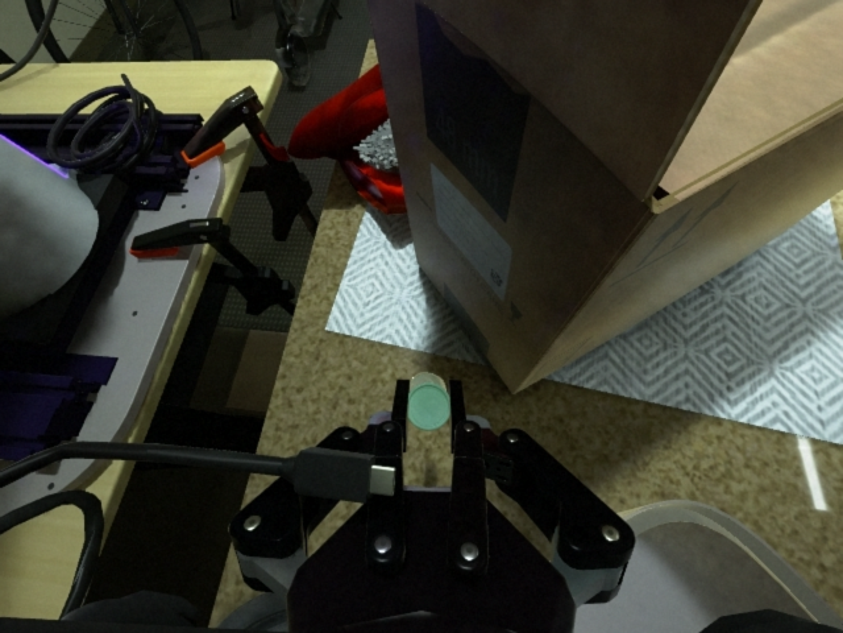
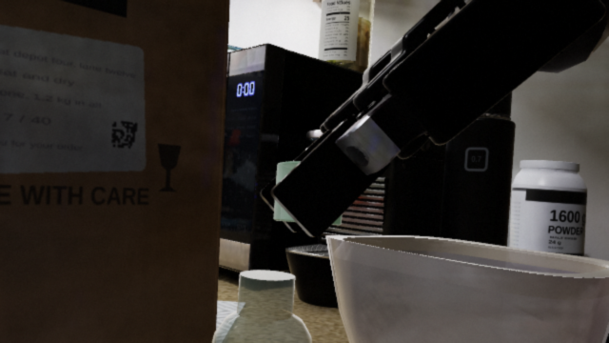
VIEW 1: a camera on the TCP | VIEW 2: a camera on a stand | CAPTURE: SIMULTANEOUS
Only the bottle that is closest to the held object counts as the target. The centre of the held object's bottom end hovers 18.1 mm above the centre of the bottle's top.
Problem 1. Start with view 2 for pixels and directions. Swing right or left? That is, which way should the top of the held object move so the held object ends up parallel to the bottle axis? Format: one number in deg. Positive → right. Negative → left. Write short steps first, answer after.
Leading end at (307, 222)
10 mm back along its center line: (309, 194)
If it were straight, that would be at (309, 194)
The difference has a component of 0.2 px right
At about 2.77 px/mm, that's 0.2 / 2.77 = 0.1 mm
Its top leans asin(0.1 / 10) = 1° that way, so its leading end points left
=> -1

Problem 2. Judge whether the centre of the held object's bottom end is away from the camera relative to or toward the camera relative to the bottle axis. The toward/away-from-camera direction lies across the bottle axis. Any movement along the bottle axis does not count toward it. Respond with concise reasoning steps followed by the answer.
Leading end at (307, 222), bottle at (267, 275)
Gap along the axis ≈ 18.1 mm
Pushed straight on, it lands at (303, 273)
Its miss has a component of 3.9 px away from the camera
Scale that way ≈ 0.5 px/mm
Offset = 3.9 / 0.5 = 7.8 mm
=> Away

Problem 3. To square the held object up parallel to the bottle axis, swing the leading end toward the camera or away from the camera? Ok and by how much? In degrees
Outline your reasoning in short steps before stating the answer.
If it were straight, the held object would be seen about 86° from end-on
It's seen about 91° from end-on
Its top leans 91 - 86 = 5° away from the camera, so its leading end points toward the camera
=> Away, 5°

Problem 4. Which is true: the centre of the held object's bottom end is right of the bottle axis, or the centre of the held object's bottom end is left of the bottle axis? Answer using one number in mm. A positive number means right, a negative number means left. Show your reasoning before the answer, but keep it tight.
Leading end at (307, 222), bottle at (267, 275)
Gap along the axis ≈ 18.1 mm
Pushed straight on, it lands at (303, 273)
Its miss has a component of 36.1 px right
Scale that way ≈ 2.86 px/mm
Offset = 36.1 / 2.86 = 12.6 mm
=> 12.6
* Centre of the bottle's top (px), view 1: (421, 390)
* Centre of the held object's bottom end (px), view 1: (428, 409)
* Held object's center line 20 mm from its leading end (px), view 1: (428, 405)
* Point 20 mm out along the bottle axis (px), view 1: (419, 385)
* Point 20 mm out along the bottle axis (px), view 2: (271, 216)
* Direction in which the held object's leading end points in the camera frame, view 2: [-0.07, 0.99, -0.11]
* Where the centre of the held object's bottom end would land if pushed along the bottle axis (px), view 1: (429, 412)

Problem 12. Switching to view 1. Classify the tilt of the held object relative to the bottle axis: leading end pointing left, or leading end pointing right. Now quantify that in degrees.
Left, 4°
